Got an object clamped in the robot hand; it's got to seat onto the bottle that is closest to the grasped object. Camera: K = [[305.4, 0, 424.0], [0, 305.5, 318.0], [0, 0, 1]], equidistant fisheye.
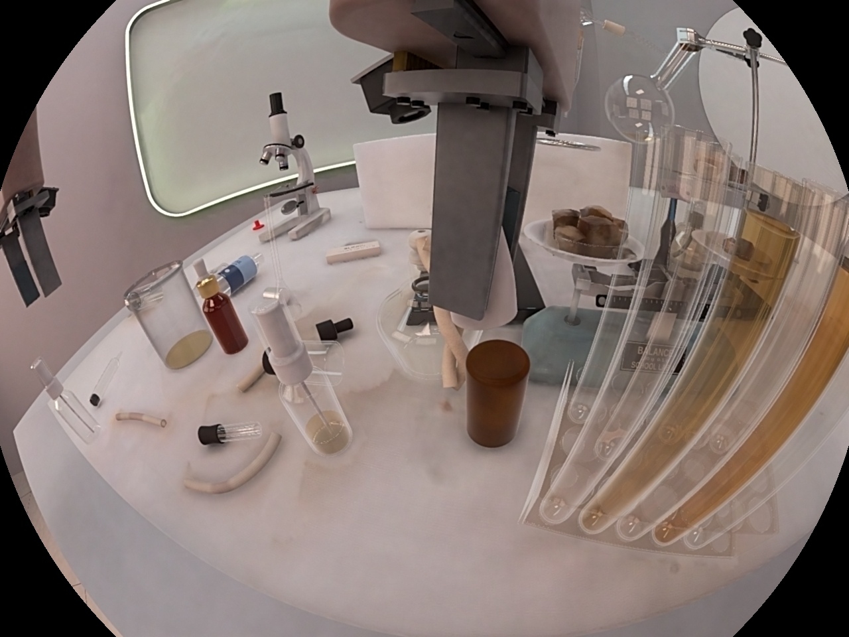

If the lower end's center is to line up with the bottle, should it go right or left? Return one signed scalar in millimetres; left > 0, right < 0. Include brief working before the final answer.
Lower end at x=484, y=313, bottle at x=498, y=357
Gap along the axis ≈ 22.1 mm
Pushed straight on, it lands at x=483, y=351
Its miss has a component of 15.4 px left
Scale that way ≈ 2.06 px/mm
Offset = 15.4 / 2.06 = 7.5 mm
Answer: -7.5
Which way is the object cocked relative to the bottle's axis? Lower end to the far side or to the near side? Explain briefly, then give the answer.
Lower end at x=484, y=313
10 mm back along its center line: x=481, y=293
If it were straight, that would be at x=484, y=294
The difference has a component of 1.4 px to the far side
At about 1.19 px/mm, that's 1.4 / 1.19 = 1.2 mm
Its rear end leans asin(1.2 / 10) = 7° that way, so its lower end points to the near side
Answer: near side
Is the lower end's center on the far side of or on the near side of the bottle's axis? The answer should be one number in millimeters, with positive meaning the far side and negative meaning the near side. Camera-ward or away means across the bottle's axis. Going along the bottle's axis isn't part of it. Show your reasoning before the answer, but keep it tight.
Lower end at x=484, y=313, bottle at x=498, y=357
Gap along the axis ≈ 22.1 mm
Pushed straight on, it lands at x=483, y=351
Its miss has a component of 5.5 px to the far side
Scale that way ≈ 1.38 px/mm
Offset = 5.5 / 1.38 = 4.0 mm
Answer: 4.0
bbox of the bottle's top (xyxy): [467, 337, 529, 380]
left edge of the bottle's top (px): x=467, y=355
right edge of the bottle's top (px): x=529, y=358
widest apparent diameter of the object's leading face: 66 px
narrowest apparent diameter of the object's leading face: 30 px
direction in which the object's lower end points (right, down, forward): [0.21, 0.88, 0.44]
